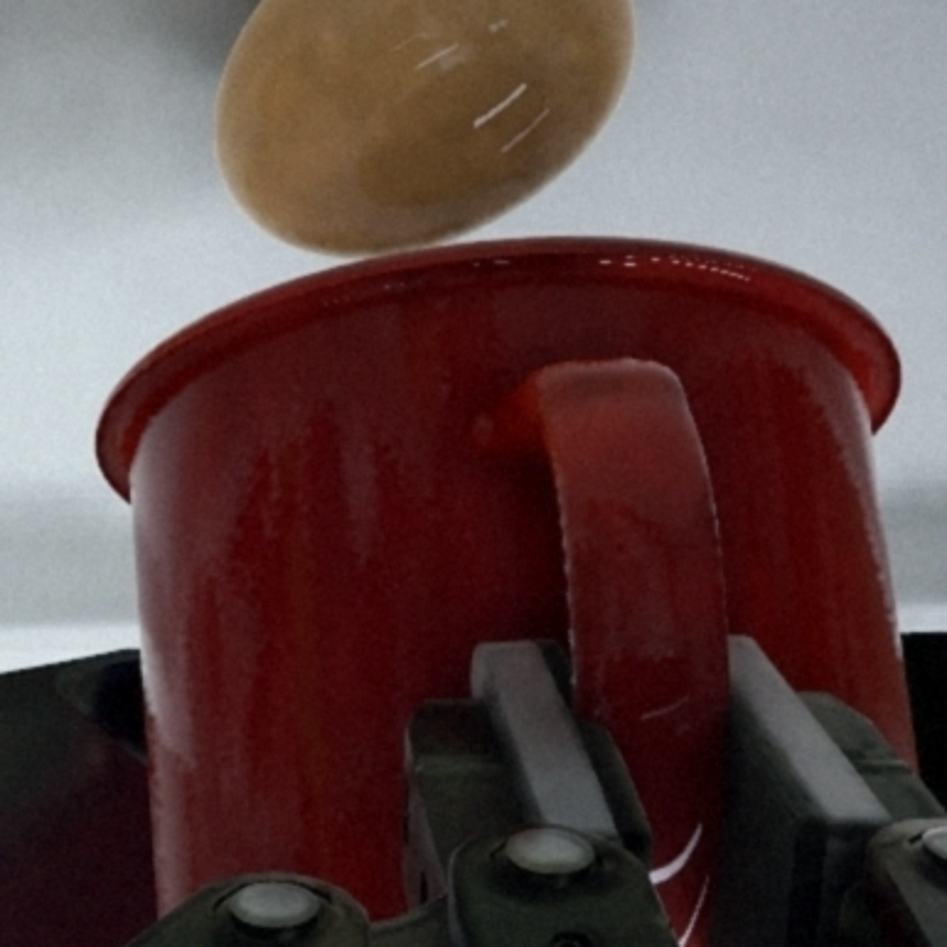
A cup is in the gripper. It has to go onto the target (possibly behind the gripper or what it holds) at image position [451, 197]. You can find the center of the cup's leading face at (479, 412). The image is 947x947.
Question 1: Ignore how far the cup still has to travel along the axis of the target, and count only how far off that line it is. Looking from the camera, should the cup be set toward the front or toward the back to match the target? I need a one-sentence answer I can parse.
It should be set toward the back.

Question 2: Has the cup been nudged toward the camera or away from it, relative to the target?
Toward it

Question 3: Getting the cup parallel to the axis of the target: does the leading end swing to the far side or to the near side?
far side
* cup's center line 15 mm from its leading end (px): (492, 531)
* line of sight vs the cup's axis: 67 degrees
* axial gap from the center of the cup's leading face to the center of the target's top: 34.9 mm
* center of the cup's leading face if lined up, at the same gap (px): (486, 429)
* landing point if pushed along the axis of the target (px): (445, 179)
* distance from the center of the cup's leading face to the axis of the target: 4.1 mm
